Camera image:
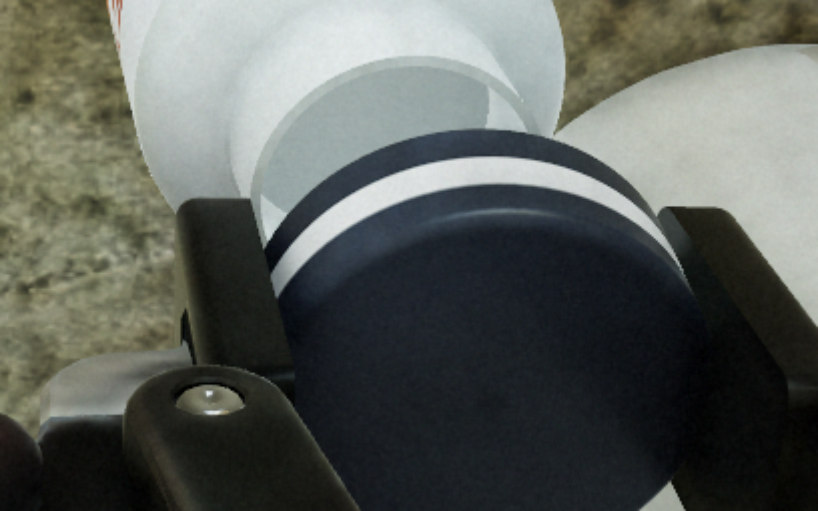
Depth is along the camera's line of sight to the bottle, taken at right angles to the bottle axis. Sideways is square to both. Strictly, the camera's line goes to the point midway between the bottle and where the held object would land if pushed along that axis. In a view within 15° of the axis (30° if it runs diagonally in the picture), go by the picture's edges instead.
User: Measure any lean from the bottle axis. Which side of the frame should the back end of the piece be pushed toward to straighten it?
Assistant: Right
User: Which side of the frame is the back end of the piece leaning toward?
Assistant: Left
